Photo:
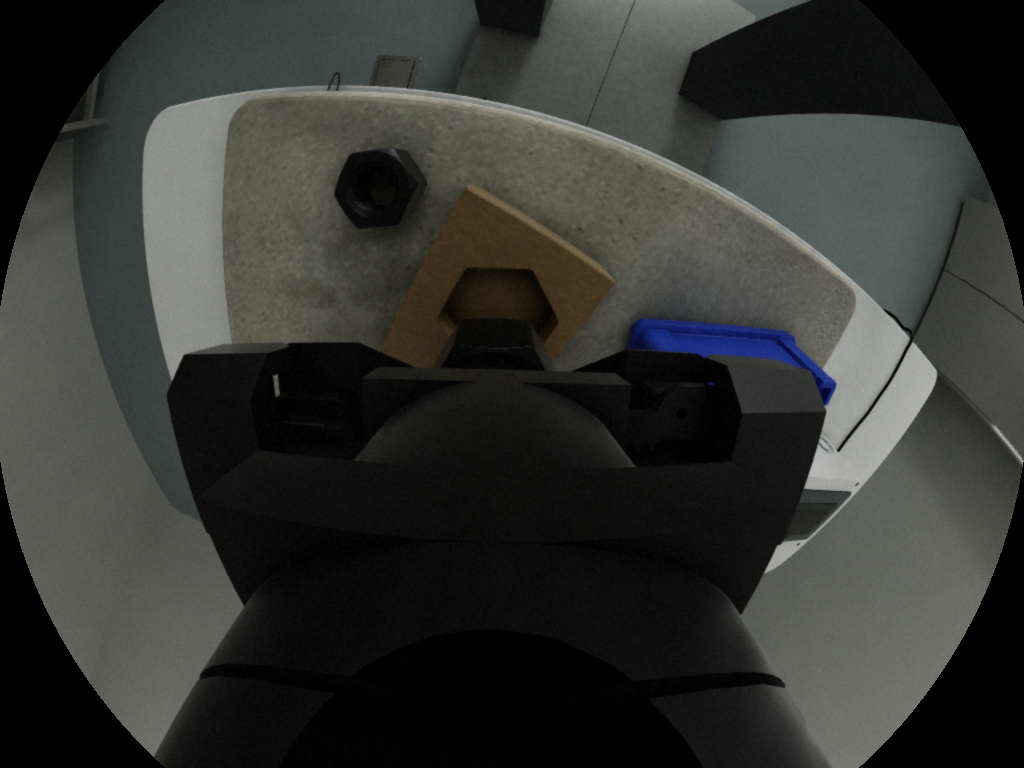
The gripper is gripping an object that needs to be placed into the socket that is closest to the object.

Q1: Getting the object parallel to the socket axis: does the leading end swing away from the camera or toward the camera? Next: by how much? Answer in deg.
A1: away, 1°
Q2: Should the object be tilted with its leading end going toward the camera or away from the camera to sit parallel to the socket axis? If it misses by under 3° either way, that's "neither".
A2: neither
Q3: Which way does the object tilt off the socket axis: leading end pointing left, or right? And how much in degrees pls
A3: left, 1°
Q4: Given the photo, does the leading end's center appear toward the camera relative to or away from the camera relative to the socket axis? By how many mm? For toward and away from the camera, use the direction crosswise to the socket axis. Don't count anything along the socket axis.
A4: away, 15.5 mm
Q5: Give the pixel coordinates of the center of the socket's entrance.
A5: [497, 319]
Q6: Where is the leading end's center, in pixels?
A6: [494, 366]
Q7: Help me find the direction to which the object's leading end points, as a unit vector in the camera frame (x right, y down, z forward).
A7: [-0.02, -0.58, 0.82]
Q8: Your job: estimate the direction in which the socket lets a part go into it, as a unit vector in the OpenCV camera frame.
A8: [0.01, -0.56, 0.83]
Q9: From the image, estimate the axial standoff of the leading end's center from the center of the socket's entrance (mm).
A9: 22.4 mm
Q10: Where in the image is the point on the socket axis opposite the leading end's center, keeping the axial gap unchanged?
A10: [495, 338]
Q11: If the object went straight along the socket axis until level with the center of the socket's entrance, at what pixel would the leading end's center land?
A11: [496, 345]
